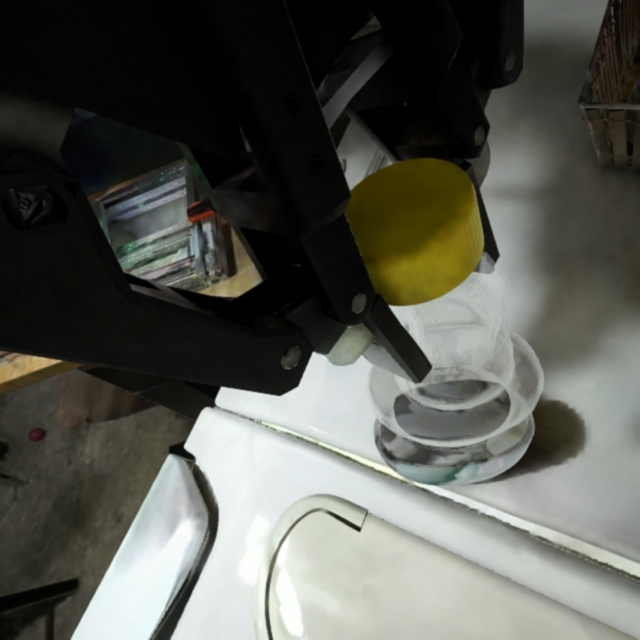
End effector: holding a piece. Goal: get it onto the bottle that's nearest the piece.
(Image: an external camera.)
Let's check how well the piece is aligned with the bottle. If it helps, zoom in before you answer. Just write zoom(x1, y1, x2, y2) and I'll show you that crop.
zoom(280, 180, 560, 460)
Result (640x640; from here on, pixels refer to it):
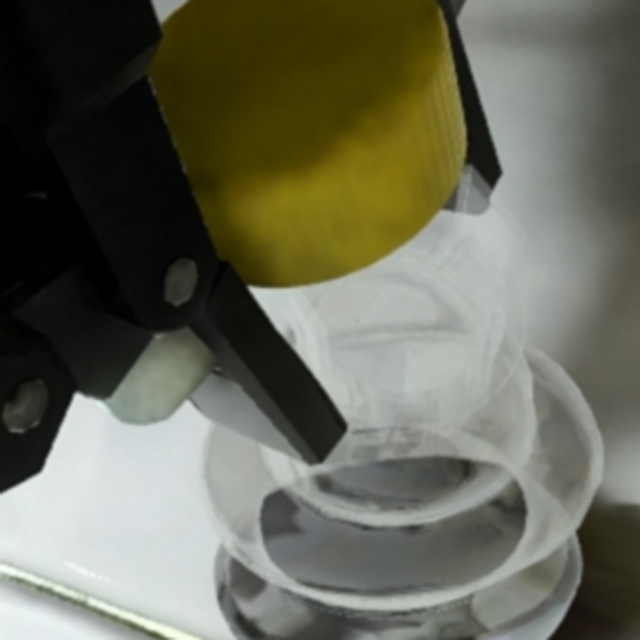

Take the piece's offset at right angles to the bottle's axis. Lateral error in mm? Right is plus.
-9.9 mm

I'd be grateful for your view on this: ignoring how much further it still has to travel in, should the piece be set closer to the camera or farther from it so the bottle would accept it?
closer

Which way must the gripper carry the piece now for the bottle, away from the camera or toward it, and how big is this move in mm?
Toward the camera, 4.9 mm.

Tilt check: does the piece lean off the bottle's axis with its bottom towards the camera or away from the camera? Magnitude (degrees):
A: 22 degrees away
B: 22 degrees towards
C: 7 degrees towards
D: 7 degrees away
C

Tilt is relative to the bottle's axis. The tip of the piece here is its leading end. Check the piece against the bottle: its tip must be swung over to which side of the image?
Left

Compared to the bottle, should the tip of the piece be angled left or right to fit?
Left.
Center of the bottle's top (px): [395, 247]
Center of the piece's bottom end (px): [305, 165]
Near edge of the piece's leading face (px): [301, 289]
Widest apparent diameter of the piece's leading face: 315 px
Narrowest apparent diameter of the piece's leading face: 217 px
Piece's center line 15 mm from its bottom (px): [268, 70]
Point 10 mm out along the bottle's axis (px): [397, 201]
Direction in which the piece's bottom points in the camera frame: [0.42, 0.53, 0.73]
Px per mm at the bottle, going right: 8.7
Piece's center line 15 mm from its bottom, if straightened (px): [295, 77]
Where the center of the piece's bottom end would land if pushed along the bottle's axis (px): [310, 218]
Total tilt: 13 degrees
